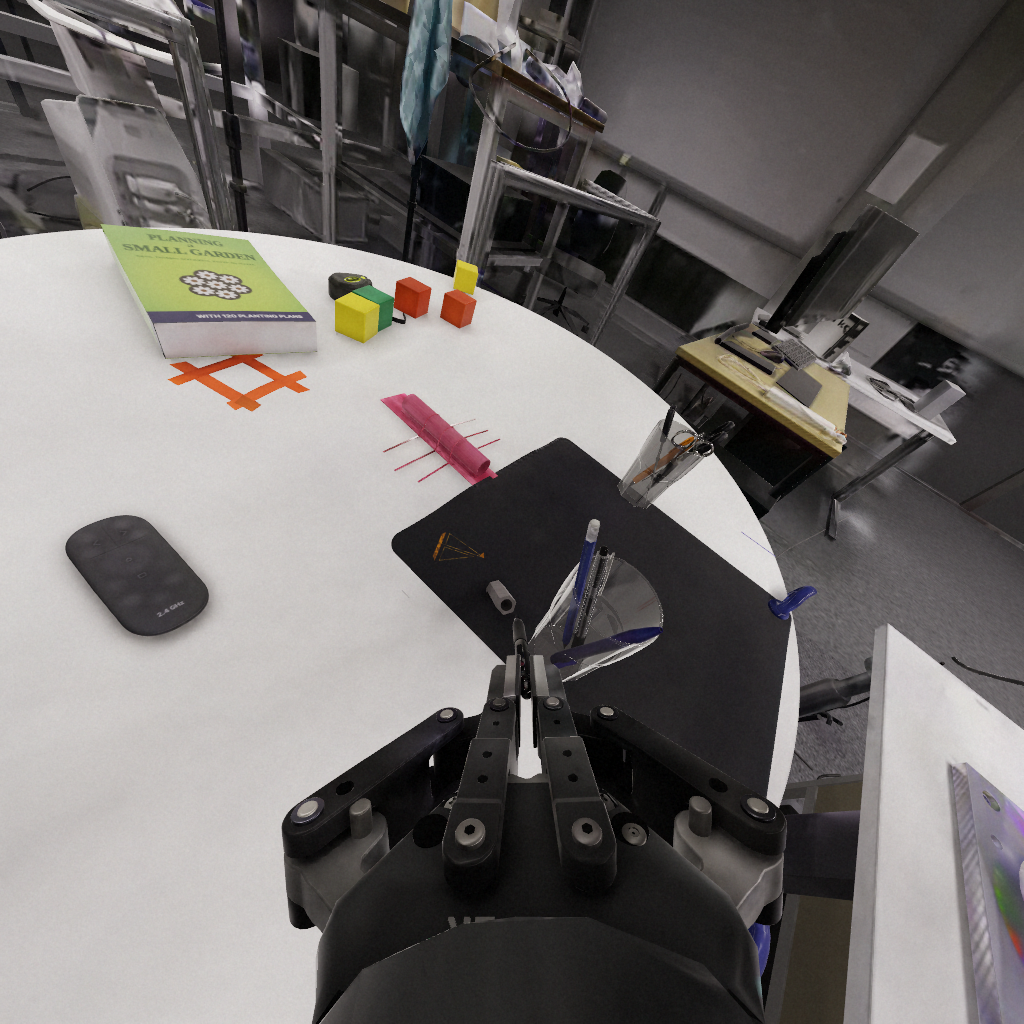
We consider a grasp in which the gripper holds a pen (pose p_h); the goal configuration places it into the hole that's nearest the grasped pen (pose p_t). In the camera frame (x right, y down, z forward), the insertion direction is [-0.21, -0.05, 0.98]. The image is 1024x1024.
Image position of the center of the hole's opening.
[506, 605]

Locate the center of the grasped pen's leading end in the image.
[517, 615]

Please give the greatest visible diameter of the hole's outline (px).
12

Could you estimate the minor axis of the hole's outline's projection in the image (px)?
11

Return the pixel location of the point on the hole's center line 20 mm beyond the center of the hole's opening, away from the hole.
[511, 612]

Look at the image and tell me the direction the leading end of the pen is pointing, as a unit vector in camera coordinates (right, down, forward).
[-0.02, 0.01, 1.00]

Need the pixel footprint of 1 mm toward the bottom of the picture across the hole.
1.1

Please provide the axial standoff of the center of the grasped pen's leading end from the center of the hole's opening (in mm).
25.7

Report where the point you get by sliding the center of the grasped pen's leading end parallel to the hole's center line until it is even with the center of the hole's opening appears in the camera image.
[510, 606]

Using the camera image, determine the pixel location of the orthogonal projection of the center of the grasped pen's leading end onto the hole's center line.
[512, 614]

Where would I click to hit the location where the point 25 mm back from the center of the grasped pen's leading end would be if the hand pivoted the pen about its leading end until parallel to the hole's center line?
[524, 626]

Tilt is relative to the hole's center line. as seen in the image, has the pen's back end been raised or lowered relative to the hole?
it's been raised.

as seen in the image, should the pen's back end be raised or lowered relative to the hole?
it should be lowered.

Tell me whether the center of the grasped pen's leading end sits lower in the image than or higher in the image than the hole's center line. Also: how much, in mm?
1.4 mm lower

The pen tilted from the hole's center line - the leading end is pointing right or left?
Right

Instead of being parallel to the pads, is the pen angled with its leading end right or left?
Left
